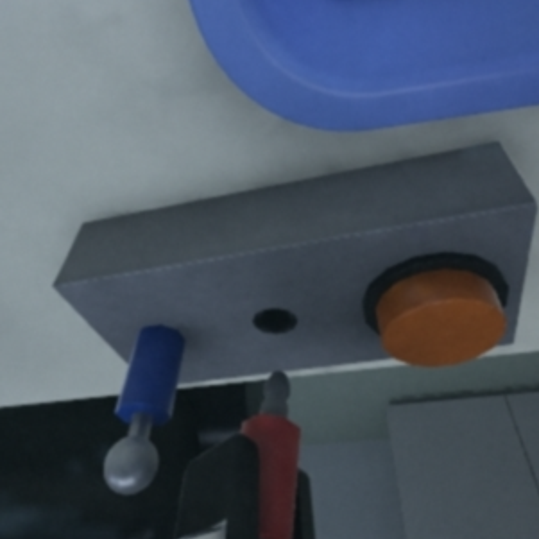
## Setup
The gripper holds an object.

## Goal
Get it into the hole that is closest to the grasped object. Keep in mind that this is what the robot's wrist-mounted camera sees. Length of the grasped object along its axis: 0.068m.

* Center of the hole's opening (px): x=275, y=321
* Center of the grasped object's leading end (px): x=279, y=375
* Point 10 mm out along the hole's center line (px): x=274, y=347
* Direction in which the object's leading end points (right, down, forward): [0.11, -0.58, 0.81]
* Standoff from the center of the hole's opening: 19 mm
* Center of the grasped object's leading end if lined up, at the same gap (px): x=273, y=374
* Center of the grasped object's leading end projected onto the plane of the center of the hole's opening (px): x=280, y=322
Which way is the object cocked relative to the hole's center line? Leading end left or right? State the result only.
Right
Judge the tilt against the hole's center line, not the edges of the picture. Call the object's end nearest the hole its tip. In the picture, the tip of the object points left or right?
right
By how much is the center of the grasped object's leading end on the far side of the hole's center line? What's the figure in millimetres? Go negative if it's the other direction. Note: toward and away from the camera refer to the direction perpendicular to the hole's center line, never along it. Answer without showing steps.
+1
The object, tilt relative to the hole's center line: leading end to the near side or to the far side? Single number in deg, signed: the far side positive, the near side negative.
+8
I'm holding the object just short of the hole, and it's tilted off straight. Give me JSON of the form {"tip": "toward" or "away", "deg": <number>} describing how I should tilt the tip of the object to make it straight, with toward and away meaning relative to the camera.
{"tip": "toward", "deg": 8}
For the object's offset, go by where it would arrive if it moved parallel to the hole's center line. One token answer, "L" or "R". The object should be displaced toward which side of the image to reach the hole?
L
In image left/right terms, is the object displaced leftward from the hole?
No
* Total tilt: 10°
